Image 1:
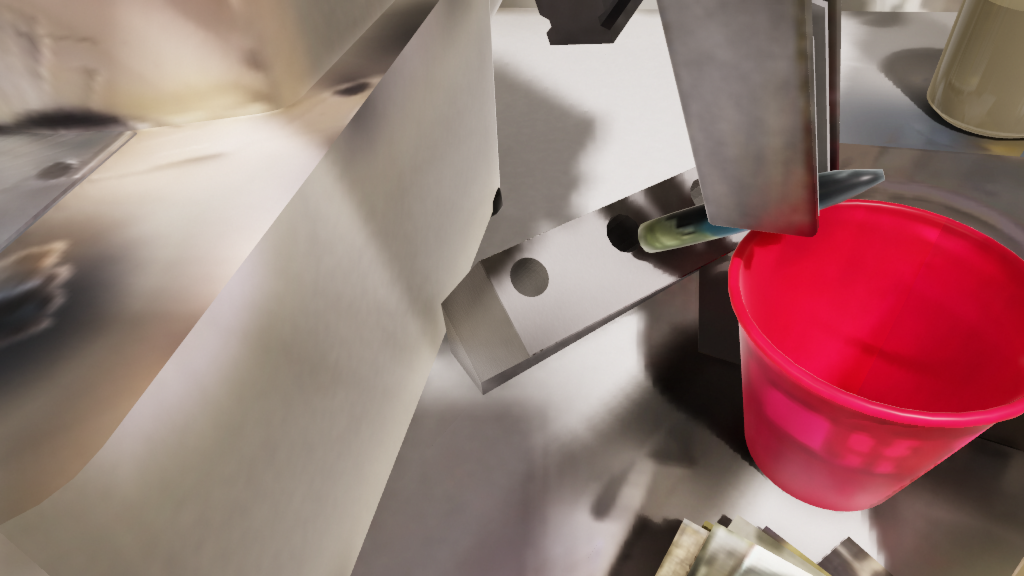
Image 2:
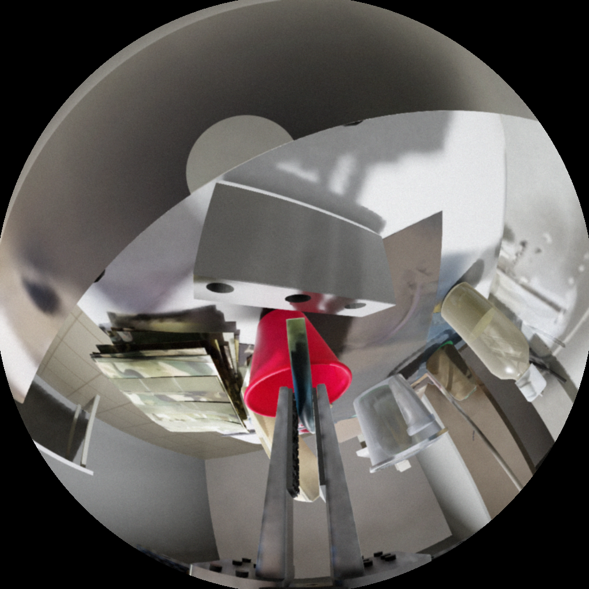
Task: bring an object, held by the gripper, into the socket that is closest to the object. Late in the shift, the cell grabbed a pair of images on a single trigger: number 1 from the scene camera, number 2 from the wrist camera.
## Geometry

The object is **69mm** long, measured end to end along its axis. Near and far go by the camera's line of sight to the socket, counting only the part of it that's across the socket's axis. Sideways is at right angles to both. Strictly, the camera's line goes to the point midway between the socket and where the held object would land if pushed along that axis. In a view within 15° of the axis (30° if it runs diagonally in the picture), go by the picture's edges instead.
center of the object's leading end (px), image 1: [648, 237]
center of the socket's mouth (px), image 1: [624, 233]
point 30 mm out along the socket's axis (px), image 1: [674, 196]
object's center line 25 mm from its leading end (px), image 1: [715, 219]
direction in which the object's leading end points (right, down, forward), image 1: [-0.58, 0.14, 0.80]
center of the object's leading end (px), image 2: [295, 318]
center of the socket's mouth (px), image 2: [297, 298]
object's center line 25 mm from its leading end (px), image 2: [300, 366]
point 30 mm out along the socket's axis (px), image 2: [299, 361]
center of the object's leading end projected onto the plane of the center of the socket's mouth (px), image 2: [294, 302]
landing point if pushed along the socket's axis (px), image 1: [634, 246]
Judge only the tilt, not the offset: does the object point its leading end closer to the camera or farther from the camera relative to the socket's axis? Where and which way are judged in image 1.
closer
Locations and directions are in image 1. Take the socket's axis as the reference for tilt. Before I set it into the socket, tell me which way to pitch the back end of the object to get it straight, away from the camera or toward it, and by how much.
Toward the camera by 10.3°
